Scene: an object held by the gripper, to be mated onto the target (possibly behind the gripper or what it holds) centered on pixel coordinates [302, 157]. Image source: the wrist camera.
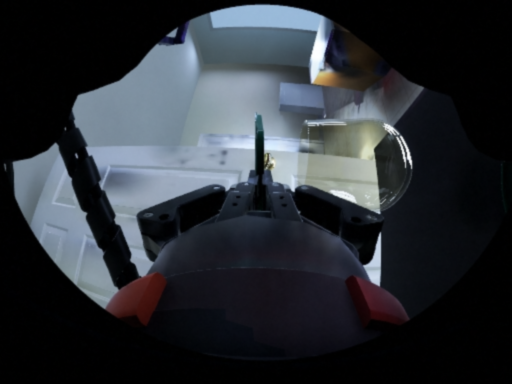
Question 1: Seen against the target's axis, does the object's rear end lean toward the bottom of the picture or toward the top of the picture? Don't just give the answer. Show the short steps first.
Leading end at (262, 164)
10 mm back along its center line: (251, 164)
If it were straight, that would be at (251, 163)
The difference has a component of 0.7 px toward the bottom of the picture
At about 1.04 px/mm, that's 0.7 / 1.04 = 0.7 mm
Its rear end leans asin(0.7 / 10) = 4° that way, so its leading end points toward the top of the picture
Final answer: Down
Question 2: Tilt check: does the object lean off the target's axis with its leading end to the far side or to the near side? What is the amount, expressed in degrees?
Far side, 4 degrees
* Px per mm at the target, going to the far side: 0.2
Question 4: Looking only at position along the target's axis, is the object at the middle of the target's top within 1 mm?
No
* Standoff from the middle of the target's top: 37.2 mm
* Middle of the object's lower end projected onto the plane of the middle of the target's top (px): (300, 167)
